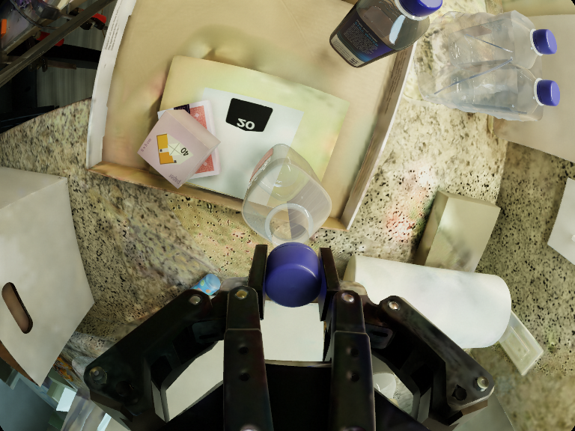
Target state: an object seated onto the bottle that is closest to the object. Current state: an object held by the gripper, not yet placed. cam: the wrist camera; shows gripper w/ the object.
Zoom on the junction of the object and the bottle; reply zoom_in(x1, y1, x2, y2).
zoom_in(240, 190, 370, 320)
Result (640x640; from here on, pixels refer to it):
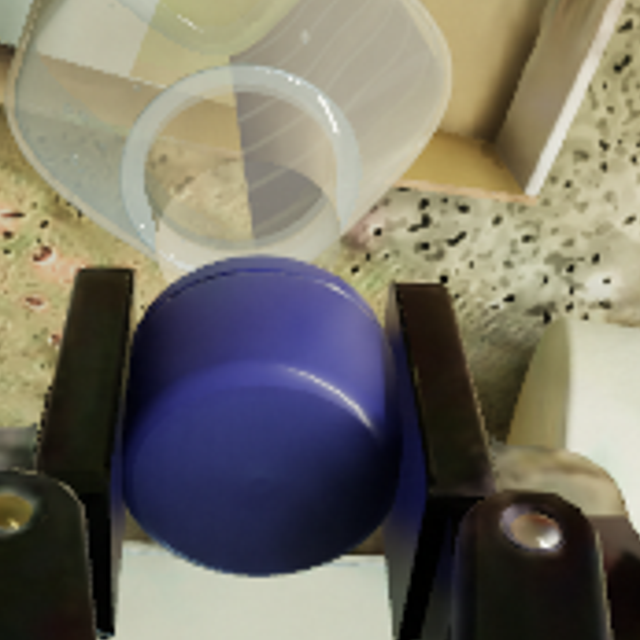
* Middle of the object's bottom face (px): [258, 360]
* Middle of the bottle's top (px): [249, 244]
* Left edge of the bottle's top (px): [156, 256]
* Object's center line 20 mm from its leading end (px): [260, 474]
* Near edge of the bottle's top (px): [239, 161]
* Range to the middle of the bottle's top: 15.0 cm
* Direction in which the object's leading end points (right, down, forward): [0.01, -0.41, 0.91]
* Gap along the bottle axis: 17.4 mm
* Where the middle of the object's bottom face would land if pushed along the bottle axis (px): [249, 281]
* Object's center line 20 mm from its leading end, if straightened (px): [272, 474]
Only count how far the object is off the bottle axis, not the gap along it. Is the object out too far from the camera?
Yes
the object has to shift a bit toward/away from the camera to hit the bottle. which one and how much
toward, 5.3 mm
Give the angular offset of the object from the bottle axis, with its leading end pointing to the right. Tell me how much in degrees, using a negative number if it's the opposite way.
4
